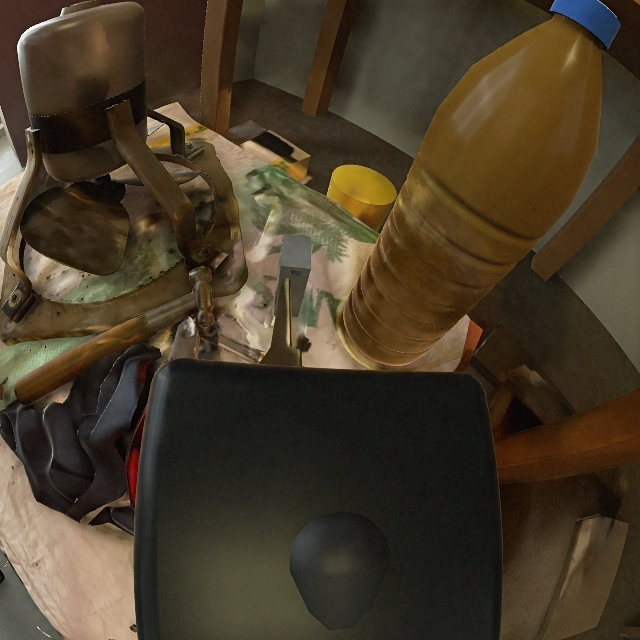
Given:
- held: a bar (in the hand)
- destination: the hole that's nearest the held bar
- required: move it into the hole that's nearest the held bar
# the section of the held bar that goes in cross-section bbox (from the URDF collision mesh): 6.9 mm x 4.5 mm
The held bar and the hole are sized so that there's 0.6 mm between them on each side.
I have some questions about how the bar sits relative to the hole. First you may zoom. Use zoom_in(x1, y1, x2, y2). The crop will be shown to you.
zoom_in(230, 220, 330, 320)
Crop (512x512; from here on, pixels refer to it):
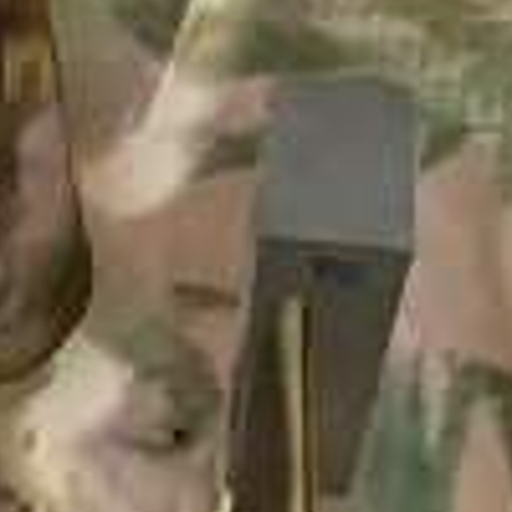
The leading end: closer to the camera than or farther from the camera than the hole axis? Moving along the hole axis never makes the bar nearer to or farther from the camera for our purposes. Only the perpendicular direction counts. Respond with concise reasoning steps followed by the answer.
Leading end at [288, 307], hole at [339, 272]
Gap along the axis ≈ 11.4 mm
Pushed straight in, it lands at [292, 239]
Its miss has a component of 31.2 px closer to the camera
Scale that way ≈ 4.65 px/mm
Offset = 31.2 / 4.65 = 6.7 mm
So: Closer
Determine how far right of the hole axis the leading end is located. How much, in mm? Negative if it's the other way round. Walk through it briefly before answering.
Leading end at [288, 307], hole at [339, 272]
Gap along the axis ≈ 11.4 mm
Pushed straight in, it lands at [292, 239]
Its miss has a component of 48.6 px left
Scale that way ≈ 7.38 px/mm
Offset = 48.6 / 7.38 = 6.6 mm
So: -6.6
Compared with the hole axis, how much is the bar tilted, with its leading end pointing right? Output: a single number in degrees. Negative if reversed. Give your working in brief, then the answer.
Leading end at [288, 307]
20 mm back along its center line: [279, 438]
If it were straight, that would be at [283, 437]
The difference has a component of 4.1 px left
At about 8.14 px/mm, that's 4.1 / 8.14 = 0.5 mm
Its back end leans asin(0.5 / 20) = 1° that way, so its leading end points right
So: 1
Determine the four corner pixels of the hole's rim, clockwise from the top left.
[313, 256], [371, 262], [365, 287], [308, 282]
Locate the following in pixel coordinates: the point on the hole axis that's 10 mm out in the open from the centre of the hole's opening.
[338, 330]
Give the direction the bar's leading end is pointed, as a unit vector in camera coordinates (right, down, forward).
[0.00, -0.87, 0.49]
